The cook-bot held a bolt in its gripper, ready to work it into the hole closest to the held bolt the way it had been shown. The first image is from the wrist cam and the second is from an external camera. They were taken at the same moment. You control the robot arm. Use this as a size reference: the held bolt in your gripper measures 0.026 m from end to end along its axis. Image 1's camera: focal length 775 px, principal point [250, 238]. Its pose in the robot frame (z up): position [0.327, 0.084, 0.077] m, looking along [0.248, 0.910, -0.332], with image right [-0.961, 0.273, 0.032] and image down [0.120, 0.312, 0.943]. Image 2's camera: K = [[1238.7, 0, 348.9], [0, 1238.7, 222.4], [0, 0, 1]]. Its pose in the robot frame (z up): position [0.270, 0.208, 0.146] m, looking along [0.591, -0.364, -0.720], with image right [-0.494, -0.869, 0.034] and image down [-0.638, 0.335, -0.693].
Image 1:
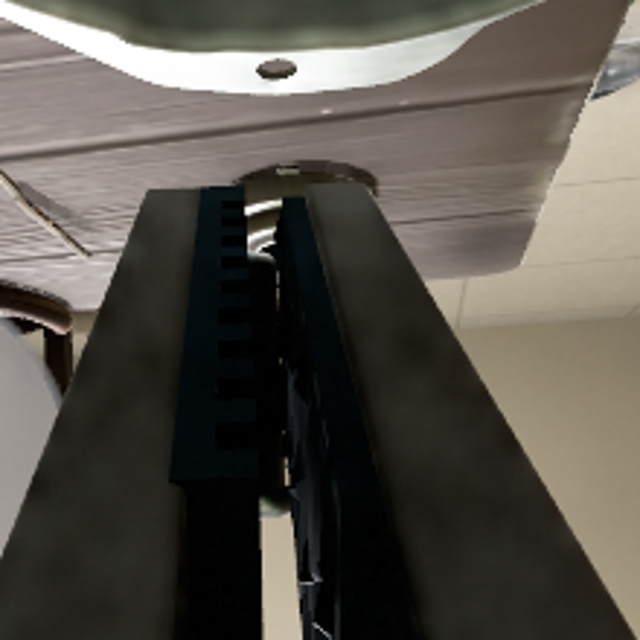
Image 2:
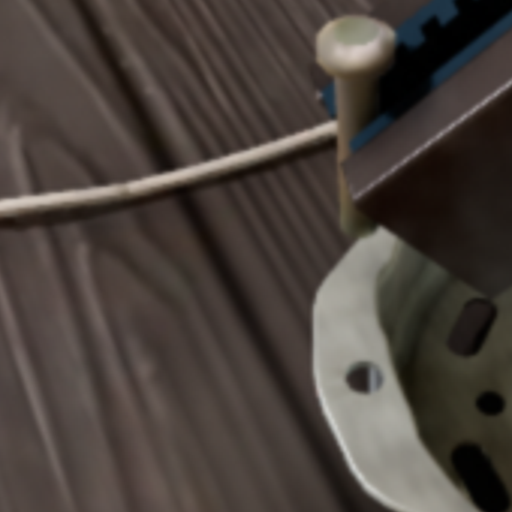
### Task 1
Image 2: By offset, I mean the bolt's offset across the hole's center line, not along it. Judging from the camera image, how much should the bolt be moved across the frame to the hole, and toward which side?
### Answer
2 mm toward the right

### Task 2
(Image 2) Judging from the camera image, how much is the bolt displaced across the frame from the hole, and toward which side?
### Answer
2 mm toward the left

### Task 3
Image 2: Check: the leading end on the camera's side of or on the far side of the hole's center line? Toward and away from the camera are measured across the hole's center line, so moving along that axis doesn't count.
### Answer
Far side

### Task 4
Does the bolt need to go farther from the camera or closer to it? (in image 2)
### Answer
Closer to the camera, by 3 mm.

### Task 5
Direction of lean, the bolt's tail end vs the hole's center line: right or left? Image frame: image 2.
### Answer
Left

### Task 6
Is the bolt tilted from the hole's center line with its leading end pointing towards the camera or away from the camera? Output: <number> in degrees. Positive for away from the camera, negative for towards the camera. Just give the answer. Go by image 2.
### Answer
1

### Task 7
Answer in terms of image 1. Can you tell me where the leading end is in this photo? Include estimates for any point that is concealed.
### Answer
[256, 255]

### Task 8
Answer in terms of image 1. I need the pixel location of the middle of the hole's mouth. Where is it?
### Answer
[276, 69]

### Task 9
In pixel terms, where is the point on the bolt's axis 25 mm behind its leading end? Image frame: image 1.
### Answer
[265, 505]

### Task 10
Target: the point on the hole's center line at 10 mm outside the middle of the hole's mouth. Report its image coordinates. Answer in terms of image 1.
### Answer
[280, 148]

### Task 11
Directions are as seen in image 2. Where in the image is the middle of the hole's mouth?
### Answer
[364, 377]

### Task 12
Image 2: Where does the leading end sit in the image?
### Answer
[360, 228]

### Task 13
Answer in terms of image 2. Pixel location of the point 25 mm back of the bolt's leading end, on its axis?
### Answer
[356, 41]

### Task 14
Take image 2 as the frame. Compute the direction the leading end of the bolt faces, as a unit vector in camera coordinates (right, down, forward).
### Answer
[0.02, 0.68, 0.73]

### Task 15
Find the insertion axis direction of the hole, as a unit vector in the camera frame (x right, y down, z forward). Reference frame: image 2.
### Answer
[-0.03, 0.69, 0.72]

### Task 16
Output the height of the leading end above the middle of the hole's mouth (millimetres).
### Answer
22 mm

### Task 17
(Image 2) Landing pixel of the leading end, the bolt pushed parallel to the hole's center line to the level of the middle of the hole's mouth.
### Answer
[352, 357]

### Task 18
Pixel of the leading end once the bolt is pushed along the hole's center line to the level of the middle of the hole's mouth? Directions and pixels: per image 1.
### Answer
[249, 73]

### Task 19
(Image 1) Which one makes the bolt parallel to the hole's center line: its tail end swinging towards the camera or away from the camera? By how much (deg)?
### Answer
Towards, 3°

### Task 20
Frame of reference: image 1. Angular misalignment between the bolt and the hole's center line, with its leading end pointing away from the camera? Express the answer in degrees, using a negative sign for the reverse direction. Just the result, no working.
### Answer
-3
